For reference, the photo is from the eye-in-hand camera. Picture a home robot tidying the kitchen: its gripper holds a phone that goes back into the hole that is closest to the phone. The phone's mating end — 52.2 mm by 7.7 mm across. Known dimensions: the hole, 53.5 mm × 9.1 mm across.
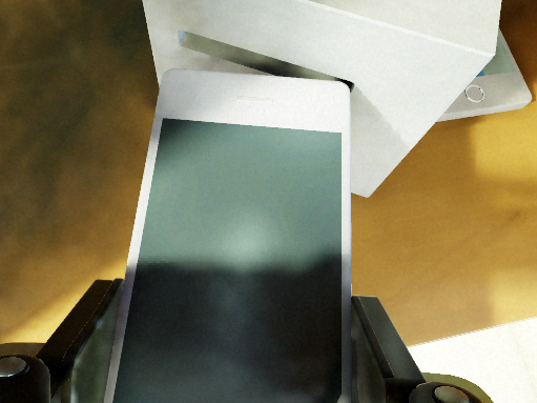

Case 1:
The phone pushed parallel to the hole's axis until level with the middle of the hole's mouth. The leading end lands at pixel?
(264, 59)
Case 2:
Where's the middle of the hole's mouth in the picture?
(263, 63)
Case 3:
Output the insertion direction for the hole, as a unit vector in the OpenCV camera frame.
[0.31, -0.84, 0.45]
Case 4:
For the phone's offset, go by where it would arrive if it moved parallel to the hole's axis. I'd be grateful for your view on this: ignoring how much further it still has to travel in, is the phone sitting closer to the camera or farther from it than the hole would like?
closer
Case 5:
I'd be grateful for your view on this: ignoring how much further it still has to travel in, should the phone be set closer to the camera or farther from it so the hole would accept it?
farther
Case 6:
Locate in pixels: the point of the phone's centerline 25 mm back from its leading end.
(250, 162)
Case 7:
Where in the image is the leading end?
(257, 79)
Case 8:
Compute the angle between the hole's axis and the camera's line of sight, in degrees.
59
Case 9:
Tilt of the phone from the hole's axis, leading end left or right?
left
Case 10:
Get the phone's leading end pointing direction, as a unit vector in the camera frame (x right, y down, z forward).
[0.08, -0.88, 0.46]
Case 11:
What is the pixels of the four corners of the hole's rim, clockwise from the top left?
(177, 28), (356, 83), (348, 98), (179, 45)
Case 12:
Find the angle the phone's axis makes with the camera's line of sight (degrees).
60
